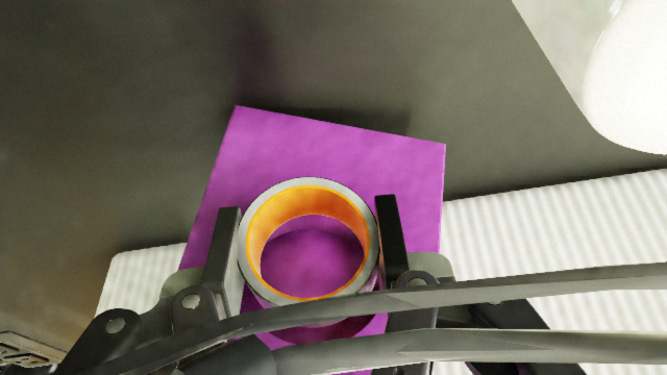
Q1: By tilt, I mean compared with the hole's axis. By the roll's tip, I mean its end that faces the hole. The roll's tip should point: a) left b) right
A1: a

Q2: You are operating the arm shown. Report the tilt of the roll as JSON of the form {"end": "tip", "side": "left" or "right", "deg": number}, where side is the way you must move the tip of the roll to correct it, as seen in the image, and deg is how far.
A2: {"end": "tip", "side": "left", "deg": 5}

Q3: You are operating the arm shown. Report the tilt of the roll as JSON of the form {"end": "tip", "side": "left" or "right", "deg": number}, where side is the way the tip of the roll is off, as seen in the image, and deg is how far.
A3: {"end": "tip", "side": "right", "deg": 5}

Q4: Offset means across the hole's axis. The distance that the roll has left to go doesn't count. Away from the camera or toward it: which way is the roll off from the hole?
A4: away

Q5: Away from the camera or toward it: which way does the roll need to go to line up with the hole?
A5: toward

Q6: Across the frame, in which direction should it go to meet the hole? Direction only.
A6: right

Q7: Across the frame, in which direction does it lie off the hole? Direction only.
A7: left

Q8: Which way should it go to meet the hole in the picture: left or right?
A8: Right

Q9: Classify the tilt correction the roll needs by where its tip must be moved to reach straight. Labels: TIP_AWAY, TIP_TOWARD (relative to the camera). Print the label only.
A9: TIP_TOWARD
